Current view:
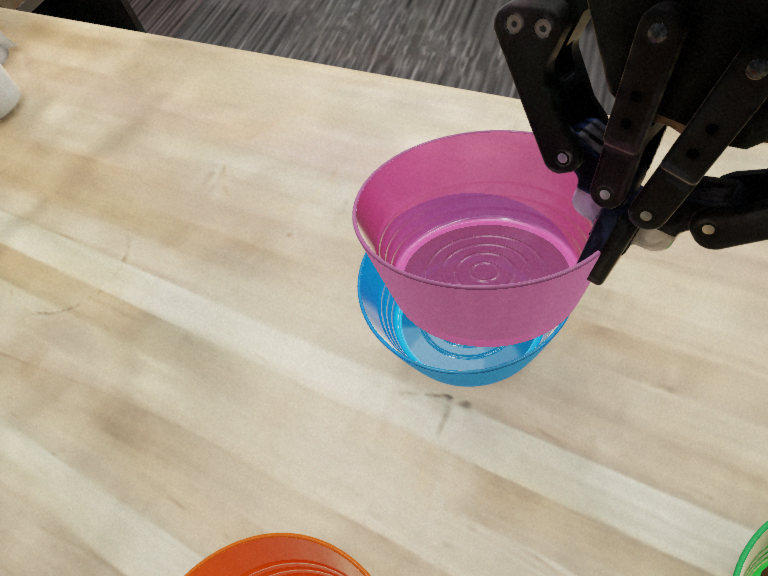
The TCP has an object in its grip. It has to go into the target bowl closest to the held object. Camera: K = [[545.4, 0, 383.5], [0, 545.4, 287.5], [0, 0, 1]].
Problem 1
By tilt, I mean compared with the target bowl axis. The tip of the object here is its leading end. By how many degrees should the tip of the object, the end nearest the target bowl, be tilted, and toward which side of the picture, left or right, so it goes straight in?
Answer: 2° to the right
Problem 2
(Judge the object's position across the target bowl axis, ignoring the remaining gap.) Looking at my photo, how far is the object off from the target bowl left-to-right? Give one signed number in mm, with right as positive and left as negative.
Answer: +10.3 mm
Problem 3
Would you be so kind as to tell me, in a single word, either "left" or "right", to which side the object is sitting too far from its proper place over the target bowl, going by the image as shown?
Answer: right
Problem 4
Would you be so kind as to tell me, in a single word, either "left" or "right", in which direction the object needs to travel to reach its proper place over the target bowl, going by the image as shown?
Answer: left
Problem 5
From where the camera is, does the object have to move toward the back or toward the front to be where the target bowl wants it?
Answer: back
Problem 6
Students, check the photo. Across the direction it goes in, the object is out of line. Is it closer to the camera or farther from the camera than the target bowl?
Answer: Closer
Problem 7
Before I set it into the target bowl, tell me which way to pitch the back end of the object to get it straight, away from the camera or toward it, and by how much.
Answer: Toward the camera by 12°
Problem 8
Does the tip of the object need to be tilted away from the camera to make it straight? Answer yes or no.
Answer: yes
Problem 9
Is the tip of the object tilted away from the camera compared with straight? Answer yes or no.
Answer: no
